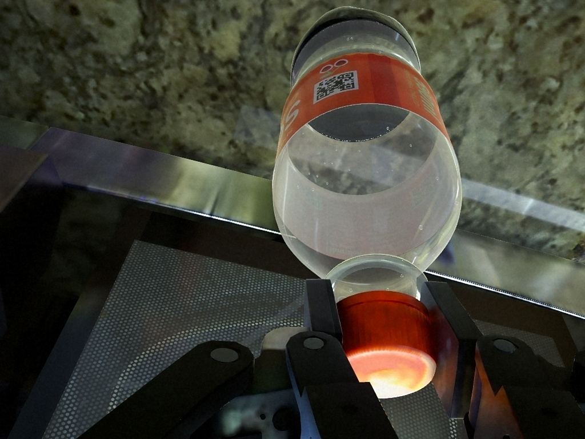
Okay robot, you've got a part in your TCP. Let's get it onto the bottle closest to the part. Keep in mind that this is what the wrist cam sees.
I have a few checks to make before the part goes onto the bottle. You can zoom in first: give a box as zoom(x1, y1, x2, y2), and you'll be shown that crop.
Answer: zoom(290, 200, 500, 410)
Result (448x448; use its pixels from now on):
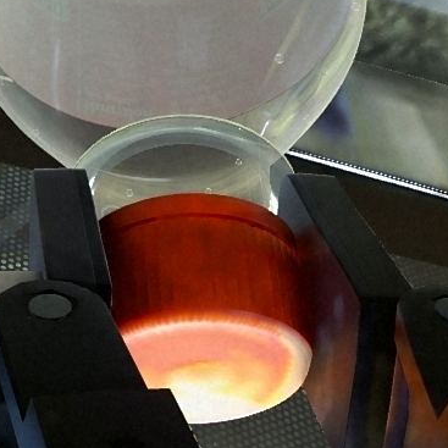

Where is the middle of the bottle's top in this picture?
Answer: [180, 212]

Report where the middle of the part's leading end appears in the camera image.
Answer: [184, 258]

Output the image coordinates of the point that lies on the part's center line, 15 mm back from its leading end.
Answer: [195, 361]

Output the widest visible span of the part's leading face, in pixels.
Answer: 224 px

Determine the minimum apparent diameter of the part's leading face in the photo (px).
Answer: 122 px

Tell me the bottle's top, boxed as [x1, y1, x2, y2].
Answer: [61, 122, 300, 294]

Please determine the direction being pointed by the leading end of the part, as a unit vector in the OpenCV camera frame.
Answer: [0.02, -0.73, 0.68]

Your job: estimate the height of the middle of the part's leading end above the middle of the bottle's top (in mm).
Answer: 8.9 mm

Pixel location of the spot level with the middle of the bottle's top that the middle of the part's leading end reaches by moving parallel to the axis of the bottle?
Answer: [180, 211]

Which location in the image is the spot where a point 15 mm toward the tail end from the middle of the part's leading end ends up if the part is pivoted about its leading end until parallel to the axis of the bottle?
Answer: [193, 348]

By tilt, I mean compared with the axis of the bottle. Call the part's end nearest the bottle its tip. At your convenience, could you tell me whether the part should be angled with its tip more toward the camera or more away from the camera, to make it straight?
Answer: Away

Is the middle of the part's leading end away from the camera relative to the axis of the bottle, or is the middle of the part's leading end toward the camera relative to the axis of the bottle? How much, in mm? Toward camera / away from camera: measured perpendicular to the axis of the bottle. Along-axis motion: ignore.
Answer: Toward, 0.3 mm
